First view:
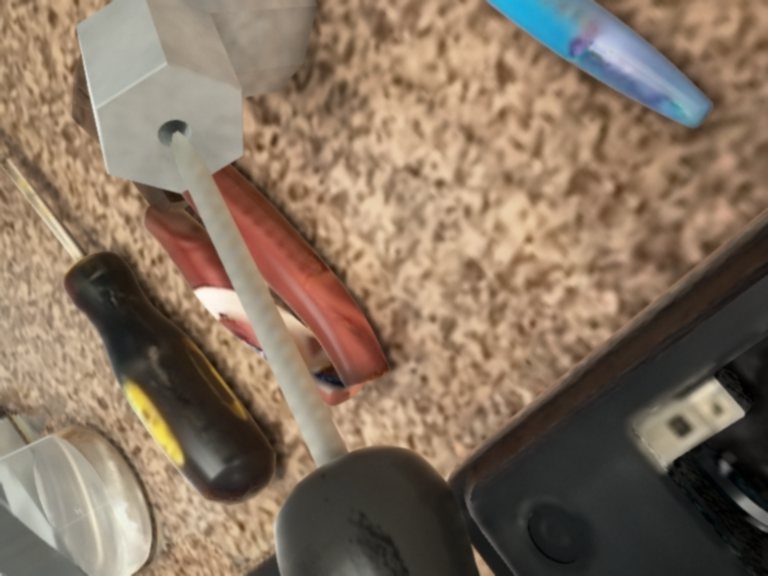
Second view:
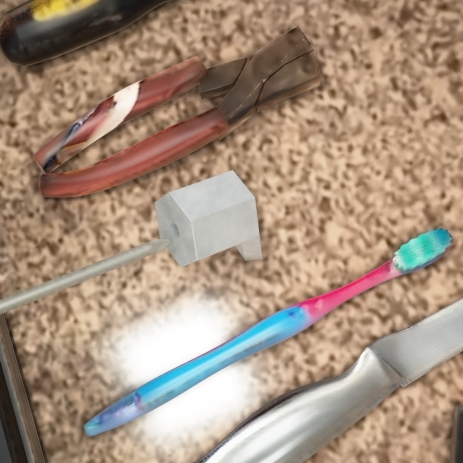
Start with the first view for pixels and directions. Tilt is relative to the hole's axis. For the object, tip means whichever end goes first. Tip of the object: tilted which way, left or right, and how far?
6° to the left
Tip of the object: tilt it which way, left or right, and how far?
6° to the right
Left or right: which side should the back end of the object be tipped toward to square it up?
Left
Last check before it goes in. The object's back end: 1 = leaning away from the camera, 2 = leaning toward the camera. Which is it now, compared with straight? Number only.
1
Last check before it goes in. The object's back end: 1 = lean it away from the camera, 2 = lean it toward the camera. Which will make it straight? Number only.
2
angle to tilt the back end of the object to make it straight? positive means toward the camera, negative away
+4°
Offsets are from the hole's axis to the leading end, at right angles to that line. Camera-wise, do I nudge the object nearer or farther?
farther
